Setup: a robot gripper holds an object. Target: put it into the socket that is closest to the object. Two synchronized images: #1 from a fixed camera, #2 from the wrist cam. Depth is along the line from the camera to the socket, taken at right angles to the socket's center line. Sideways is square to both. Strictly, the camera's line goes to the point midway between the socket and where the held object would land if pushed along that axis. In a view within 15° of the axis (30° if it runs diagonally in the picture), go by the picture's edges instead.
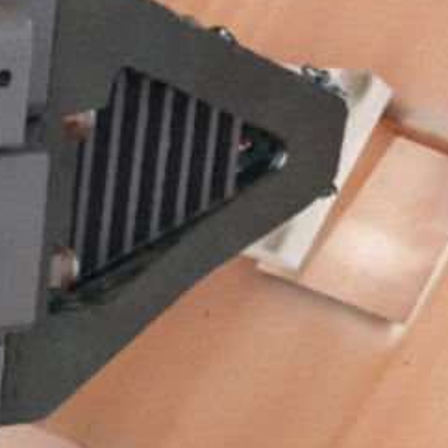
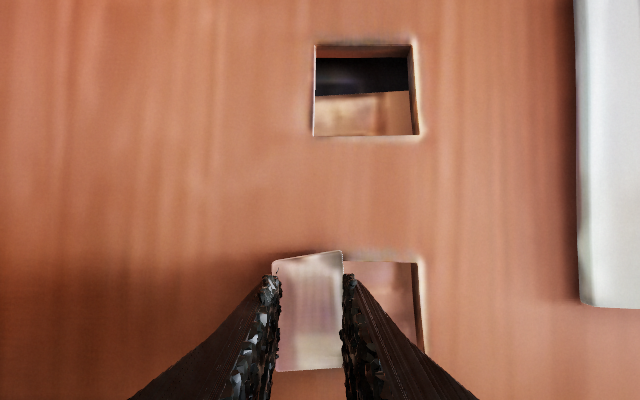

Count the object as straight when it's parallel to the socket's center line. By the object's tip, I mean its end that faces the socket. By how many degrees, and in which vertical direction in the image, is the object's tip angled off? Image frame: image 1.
2° down
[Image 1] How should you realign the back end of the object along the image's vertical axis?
Tilt it down
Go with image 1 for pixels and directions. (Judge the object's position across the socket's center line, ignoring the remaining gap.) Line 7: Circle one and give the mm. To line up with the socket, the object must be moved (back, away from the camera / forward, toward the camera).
Forward, toward the camera, 17.4 mm
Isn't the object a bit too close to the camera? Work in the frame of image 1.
No
